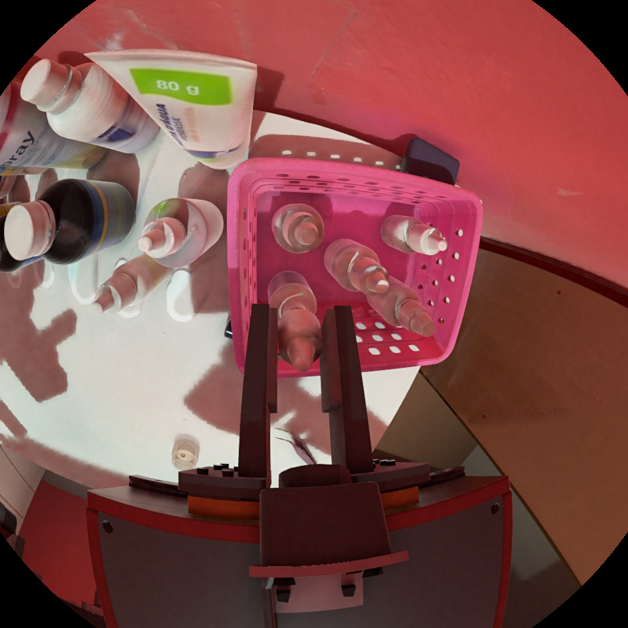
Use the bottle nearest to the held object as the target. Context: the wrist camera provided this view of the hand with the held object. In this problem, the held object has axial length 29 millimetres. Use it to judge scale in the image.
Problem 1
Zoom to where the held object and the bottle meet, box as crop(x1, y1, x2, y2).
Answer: crop(230, 250, 380, 400)
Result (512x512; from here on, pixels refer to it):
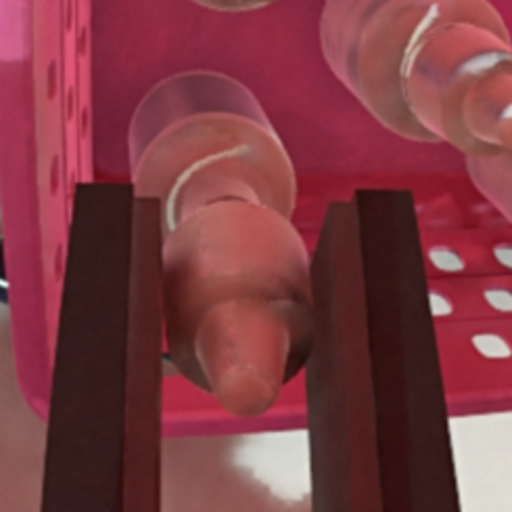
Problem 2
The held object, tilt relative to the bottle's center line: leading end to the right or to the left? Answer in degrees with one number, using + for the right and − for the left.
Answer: 5
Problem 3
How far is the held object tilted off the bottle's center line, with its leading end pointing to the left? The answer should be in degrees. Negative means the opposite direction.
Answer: -5
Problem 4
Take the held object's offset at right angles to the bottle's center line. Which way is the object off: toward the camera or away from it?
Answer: Toward the camera, 8 mm.
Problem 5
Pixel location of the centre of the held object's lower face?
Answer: (233, 268)
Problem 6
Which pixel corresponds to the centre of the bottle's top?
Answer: (226, 233)
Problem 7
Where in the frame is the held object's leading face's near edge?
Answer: (213, 201)
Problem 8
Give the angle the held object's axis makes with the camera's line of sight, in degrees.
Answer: 27
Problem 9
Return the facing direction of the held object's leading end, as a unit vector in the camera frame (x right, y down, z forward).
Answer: [-0.10, -0.41, 0.91]
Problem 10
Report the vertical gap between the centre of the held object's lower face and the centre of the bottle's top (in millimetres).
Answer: 28
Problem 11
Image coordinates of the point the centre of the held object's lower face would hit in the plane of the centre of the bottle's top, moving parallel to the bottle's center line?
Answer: (210, 189)
